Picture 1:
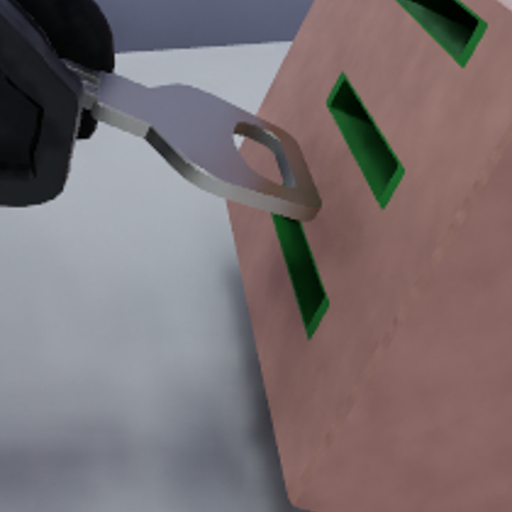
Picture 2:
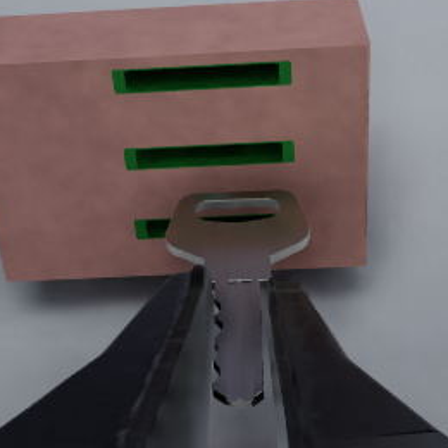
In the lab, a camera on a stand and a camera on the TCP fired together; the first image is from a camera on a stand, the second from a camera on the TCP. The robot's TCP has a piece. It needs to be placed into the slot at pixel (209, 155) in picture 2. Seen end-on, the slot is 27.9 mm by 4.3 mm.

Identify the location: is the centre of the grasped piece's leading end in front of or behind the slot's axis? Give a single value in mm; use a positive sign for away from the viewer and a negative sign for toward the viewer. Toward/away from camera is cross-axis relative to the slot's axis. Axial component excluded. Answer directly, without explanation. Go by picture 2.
5

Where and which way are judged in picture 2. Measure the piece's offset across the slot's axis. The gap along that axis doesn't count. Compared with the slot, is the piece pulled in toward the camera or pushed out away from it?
Pushed out

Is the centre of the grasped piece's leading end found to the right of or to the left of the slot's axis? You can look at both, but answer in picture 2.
Right

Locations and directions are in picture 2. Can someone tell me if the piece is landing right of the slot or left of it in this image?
It's landing right of it.

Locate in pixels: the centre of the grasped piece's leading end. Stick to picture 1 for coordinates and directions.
(306, 177)

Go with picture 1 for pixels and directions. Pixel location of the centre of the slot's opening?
(360, 132)

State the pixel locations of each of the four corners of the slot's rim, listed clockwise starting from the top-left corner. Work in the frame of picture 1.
(344, 77), (398, 165), (379, 199), (329, 106)

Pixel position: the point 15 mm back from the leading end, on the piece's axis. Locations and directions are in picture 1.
(185, 128)

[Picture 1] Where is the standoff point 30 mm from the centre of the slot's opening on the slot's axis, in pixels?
(121, 31)

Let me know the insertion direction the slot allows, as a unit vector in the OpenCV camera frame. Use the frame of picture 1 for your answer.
[0.89, 0.37, 0.27]

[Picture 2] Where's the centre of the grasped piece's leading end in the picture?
(237, 195)

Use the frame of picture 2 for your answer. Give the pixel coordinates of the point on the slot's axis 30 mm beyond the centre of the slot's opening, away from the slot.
(203, 257)

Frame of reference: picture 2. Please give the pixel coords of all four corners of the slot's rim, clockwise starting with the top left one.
(134, 149), (282, 142), (282, 161), (137, 168)

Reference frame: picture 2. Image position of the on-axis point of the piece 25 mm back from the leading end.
(237, 283)

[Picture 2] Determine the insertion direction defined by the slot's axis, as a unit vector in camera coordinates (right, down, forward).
[0.01, -0.51, 0.86]

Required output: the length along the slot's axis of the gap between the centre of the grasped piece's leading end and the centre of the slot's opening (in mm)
5

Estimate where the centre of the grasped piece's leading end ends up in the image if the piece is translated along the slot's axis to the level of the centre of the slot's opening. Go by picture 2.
(237, 180)

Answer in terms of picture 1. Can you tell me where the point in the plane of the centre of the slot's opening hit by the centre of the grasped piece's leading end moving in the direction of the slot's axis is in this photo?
(345, 193)

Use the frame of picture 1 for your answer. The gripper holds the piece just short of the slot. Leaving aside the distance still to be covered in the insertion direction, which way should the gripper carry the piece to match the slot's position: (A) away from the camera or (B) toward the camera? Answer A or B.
A
